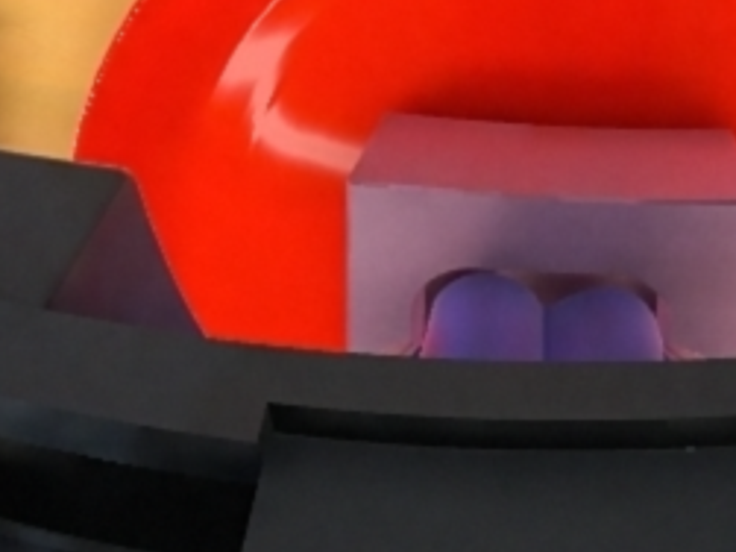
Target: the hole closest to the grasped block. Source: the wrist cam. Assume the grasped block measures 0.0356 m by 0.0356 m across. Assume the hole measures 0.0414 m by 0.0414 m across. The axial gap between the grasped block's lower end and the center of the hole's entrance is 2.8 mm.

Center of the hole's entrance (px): (537, 380)
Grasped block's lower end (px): (536, 378)
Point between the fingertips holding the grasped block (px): (533, 368)
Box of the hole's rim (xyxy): [409, 262, 676, 479]
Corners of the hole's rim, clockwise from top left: (411, 262), (676, 275), (654, 479), (409, 467)
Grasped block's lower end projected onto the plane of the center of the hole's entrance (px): (537, 369)
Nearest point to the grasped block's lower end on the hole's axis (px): (537, 388)
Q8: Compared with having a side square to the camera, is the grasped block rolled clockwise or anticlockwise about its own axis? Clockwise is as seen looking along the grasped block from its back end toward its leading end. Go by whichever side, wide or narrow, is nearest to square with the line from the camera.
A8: Clockwise
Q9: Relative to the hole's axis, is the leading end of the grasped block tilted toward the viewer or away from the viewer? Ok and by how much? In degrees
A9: 6° away
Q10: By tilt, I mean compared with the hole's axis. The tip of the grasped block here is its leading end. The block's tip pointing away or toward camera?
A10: away
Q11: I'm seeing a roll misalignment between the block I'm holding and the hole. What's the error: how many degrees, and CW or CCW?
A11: 5° CW
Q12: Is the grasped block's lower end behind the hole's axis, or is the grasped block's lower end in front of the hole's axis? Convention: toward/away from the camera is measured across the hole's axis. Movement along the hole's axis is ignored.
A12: In front
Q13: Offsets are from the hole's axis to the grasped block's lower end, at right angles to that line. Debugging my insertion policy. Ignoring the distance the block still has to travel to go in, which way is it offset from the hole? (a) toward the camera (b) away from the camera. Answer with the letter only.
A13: a
